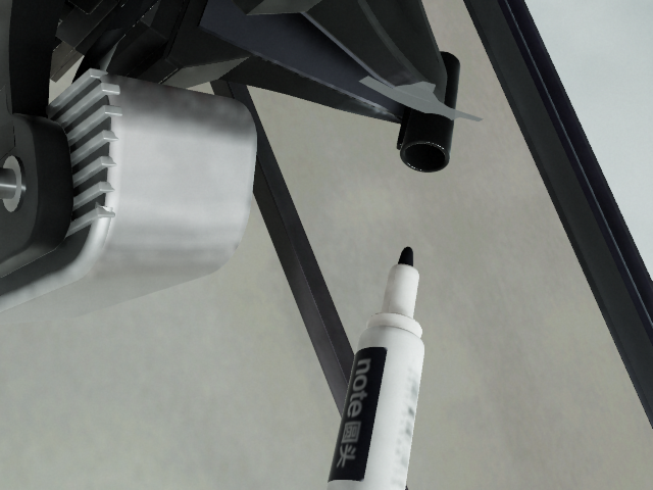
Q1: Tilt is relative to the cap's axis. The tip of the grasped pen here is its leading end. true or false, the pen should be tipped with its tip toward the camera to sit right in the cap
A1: true
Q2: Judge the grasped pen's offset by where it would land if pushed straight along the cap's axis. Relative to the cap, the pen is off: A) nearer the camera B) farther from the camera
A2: A
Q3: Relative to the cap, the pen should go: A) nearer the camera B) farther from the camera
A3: B
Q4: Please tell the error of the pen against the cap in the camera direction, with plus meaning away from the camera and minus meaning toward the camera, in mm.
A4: -8.4 mm
